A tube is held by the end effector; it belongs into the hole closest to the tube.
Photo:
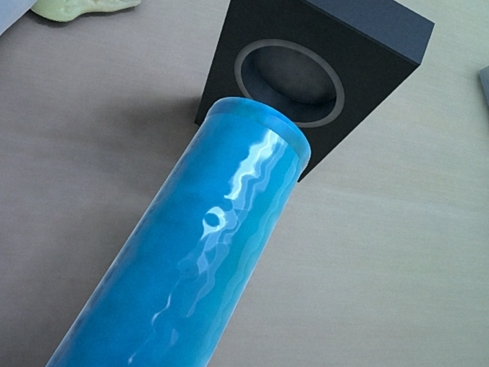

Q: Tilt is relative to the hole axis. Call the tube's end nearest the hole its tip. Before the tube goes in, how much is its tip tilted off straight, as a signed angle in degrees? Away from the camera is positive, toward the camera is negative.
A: -3.9°
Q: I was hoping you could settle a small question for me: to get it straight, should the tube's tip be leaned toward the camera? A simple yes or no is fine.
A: No
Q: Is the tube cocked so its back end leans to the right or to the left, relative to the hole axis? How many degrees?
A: left, 0.3°
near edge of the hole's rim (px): (305, 54)
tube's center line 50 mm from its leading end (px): (202, 234)
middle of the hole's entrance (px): (286, 87)
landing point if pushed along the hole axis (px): (291, 77)
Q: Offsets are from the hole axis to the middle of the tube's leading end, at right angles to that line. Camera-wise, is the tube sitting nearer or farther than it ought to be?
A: nearer
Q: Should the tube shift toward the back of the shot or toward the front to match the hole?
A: Toward the back
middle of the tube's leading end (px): (260, 132)
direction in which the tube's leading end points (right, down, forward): [0.46, -0.79, 0.40]
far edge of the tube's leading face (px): (248, 153)
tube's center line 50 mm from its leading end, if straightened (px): (204, 233)
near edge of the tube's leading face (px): (275, 106)
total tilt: 3.9°
